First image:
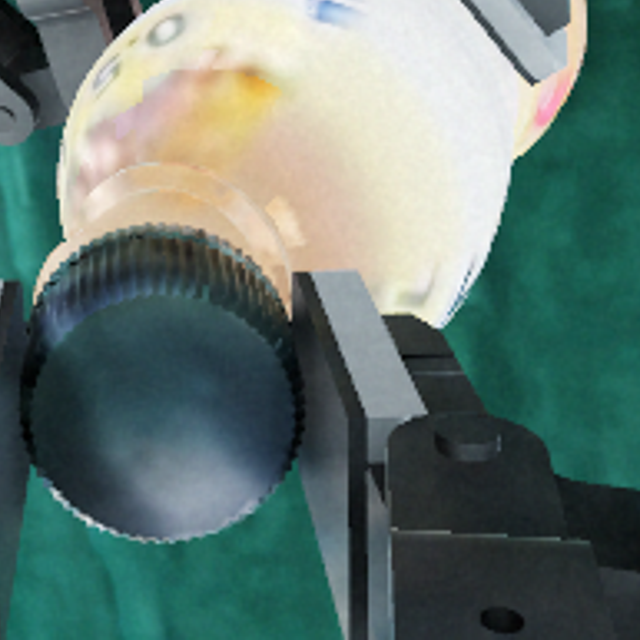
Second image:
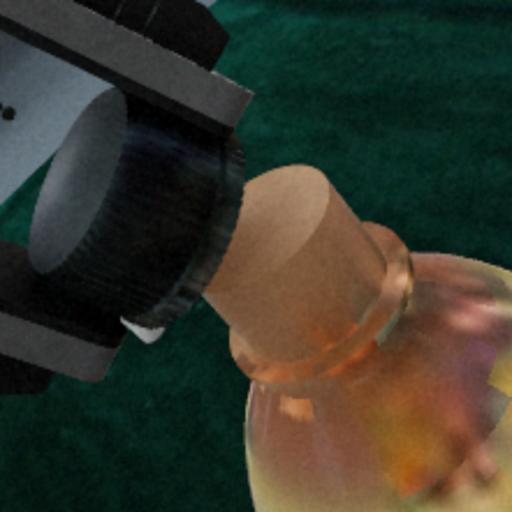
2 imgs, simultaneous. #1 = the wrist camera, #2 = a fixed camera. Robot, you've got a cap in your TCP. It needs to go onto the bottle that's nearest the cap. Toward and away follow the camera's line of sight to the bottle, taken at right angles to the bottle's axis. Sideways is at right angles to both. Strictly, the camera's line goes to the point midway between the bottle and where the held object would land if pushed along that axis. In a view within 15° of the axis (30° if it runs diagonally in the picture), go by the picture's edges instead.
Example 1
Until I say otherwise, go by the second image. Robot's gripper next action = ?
Swing the cap's back end 23° to the right, pivoting on its leading end. Move the cap 8 mm to the right and 2 mm away from the viewer. Then slide it straight on.
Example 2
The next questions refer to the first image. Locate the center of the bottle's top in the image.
(125, 326)
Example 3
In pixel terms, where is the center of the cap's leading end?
(158, 349)
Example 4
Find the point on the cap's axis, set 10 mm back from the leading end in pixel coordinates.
(160, 388)
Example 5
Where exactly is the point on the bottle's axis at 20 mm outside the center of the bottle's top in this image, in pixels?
(52, 398)
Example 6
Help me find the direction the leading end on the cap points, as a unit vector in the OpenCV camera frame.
[0.02, -0.20, 0.98]
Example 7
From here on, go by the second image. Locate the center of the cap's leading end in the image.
(182, 224)
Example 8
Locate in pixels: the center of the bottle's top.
(254, 225)
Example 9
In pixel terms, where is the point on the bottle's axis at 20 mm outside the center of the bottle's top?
(172, 126)
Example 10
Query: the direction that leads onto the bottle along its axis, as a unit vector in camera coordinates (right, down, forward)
[0.61, 0.73, 0.31]
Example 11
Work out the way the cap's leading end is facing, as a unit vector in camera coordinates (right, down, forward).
[0.85, 0.41, 0.32]
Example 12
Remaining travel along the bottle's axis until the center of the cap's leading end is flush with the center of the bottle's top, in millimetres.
9 mm
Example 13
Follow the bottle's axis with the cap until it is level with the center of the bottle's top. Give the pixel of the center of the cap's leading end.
(218, 266)
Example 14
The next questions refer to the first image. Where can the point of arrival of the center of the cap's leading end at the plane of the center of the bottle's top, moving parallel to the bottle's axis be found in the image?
(186, 319)
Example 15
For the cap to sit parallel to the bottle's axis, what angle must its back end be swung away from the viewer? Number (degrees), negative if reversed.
17
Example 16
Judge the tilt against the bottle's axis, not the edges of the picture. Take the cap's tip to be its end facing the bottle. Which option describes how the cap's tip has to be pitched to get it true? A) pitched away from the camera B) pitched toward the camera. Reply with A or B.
B
